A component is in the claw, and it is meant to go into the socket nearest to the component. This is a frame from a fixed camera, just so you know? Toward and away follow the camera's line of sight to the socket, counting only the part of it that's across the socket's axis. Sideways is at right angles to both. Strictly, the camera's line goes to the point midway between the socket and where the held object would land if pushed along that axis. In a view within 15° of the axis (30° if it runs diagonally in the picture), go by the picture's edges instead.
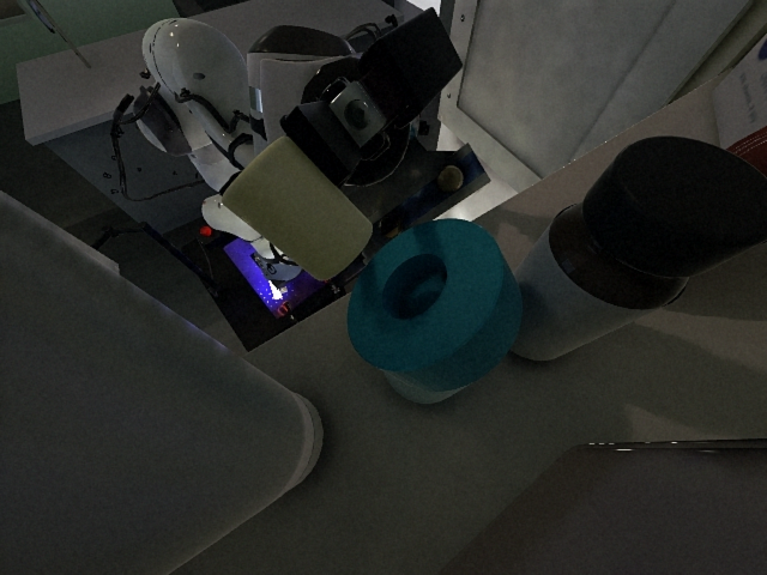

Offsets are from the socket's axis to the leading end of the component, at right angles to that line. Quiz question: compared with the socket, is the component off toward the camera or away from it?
Away from it
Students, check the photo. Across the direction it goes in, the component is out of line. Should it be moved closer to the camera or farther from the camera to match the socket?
Closer
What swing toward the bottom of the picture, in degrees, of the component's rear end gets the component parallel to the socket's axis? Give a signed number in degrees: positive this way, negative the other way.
2
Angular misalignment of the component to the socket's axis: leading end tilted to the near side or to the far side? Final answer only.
Near side
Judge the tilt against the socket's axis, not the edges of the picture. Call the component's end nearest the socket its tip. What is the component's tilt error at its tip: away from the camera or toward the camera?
The tip is off by 12° toward the camera.
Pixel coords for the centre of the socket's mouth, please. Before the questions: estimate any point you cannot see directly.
(412, 284)
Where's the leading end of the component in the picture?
(345, 252)
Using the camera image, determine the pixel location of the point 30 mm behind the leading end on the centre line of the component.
(269, 178)
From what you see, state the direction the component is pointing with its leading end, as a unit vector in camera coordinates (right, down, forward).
[0.63, 0.62, 0.46]
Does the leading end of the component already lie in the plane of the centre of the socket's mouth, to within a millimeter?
No
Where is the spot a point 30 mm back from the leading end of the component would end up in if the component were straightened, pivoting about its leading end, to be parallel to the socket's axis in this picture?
(268, 182)
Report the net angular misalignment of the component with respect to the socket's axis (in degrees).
12°
